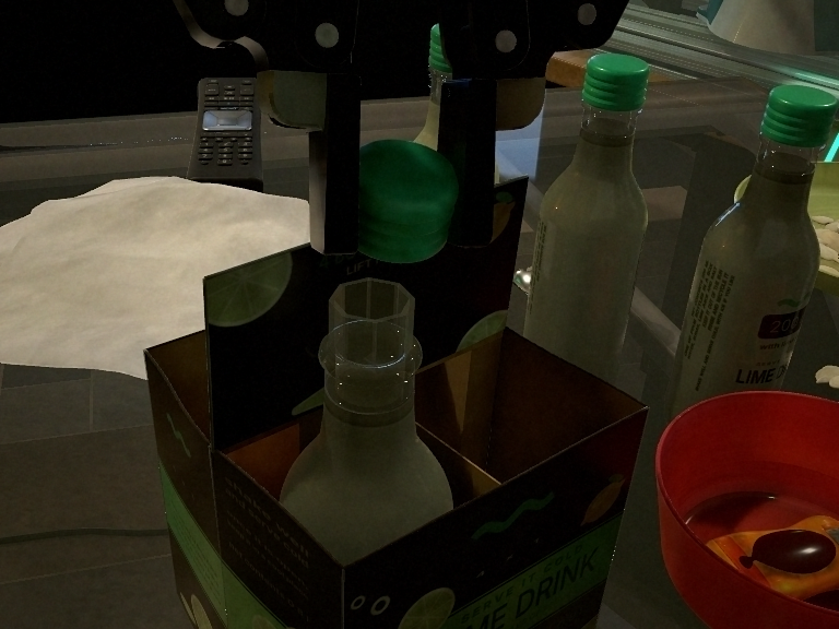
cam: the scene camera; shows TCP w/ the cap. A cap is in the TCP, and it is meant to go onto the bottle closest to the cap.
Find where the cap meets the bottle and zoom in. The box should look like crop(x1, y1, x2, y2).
crop(280, 90, 570, 380)
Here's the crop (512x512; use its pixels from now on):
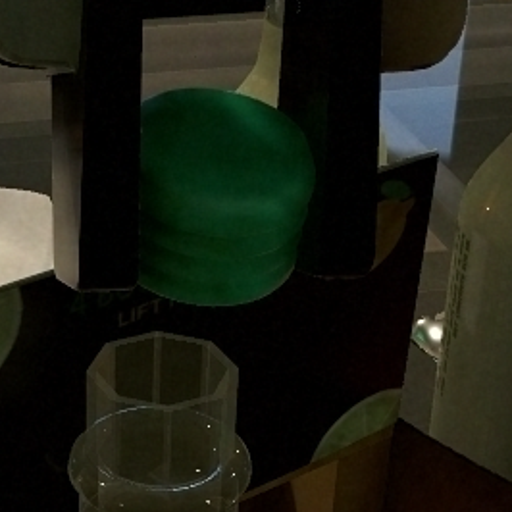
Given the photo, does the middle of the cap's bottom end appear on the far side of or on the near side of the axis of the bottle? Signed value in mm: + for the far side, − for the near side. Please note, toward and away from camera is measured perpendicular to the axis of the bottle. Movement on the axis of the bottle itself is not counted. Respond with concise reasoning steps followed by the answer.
Lower end at (199, 244), bottle at (162, 369)
Gap along the axis ≈ 17.3 mm
Pushed straight on, it lands at (194, 356)
Its miss has a component of 14.5 px to the far side
Scale that way ≈ 3.84 px/mm
Offset = 14.5 / 3.84 = 3.8 mm
Final answer: +3.8
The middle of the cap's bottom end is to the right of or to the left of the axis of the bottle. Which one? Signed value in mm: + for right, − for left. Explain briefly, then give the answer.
Lower end at (199, 244), bottle at (162, 369)
Gap along the axis ≈ 17.3 mm
Pushed straight on, it lands at (194, 356)
Its miss has a component of 31.5 px right
Scale that way ≈ 7.32 px/mm
Offset = 31.5 / 7.32 = 4.3 mm
Final answer: +4.3
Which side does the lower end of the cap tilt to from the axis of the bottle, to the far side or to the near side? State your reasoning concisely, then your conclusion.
If it were straight, the cap would be seen about 62° from end-on
It's seen about 51° from end-on
Its rear end leans 62 - 51 = 11° to the near side, so its lower end points to the far side
Final answer: Far side
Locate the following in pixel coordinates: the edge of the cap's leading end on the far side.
(202, 185)
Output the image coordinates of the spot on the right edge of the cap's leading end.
(295, 257)
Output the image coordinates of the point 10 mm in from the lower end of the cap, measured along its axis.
(210, 184)
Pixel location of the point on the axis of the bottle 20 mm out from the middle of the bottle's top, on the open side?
(166, 238)
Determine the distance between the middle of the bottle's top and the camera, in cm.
22.5 cm
